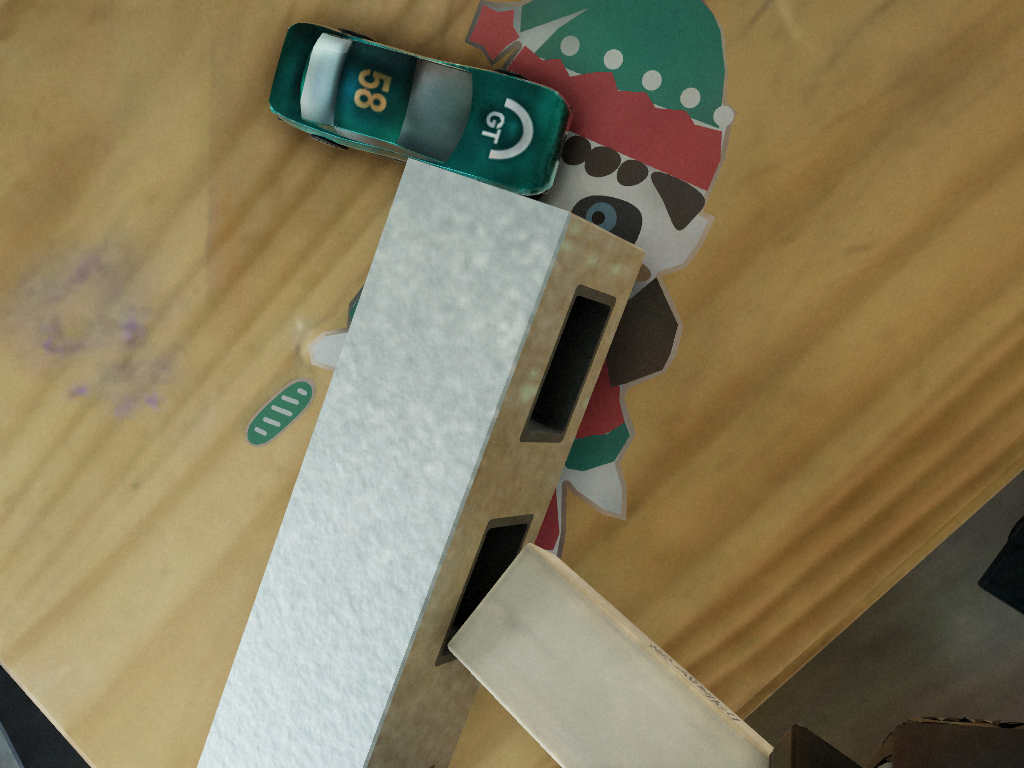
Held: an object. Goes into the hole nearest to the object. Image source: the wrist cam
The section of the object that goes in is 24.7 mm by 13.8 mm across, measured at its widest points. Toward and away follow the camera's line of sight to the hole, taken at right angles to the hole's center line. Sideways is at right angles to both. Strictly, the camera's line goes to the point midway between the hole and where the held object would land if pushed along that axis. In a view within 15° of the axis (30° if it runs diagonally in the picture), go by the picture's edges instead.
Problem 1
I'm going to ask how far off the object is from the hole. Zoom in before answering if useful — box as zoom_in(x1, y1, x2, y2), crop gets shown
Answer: zoom_in(380, 358, 790, 768)
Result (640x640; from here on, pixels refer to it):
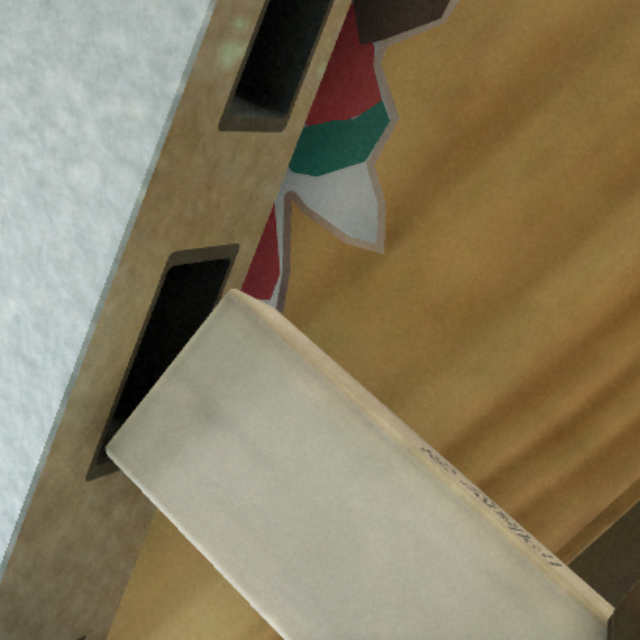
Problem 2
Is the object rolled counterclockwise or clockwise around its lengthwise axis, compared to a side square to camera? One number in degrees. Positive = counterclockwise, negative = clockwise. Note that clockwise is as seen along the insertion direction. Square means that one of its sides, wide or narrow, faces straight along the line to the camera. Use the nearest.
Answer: +10.2
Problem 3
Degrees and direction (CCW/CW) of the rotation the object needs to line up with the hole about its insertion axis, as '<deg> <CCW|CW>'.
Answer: 16.1 CCW
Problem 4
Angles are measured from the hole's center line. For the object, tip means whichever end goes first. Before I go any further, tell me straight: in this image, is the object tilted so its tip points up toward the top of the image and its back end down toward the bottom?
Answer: Yes
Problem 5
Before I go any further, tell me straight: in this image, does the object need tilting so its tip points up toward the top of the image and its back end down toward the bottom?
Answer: No
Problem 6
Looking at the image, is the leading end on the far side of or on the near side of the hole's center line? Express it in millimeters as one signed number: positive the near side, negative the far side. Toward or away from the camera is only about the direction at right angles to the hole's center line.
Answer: +2.7
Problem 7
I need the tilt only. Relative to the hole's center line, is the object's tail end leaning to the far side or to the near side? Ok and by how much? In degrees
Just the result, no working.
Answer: 1.4° to the near side
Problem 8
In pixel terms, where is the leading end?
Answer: (189, 375)
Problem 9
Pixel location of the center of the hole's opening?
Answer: (165, 359)
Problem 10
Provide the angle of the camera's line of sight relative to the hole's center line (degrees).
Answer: 66.1
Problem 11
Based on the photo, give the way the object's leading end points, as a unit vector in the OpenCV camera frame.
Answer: [-0.67, -0.52, 0.52]
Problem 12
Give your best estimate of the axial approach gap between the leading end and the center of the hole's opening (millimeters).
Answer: 5.1
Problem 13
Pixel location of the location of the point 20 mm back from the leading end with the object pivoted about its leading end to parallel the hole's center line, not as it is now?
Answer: (328, 456)
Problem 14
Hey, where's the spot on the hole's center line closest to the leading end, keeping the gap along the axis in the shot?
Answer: (197, 378)
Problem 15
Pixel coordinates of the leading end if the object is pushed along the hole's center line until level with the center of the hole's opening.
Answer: (156, 355)
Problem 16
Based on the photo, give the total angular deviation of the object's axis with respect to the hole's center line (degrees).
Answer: 12.1
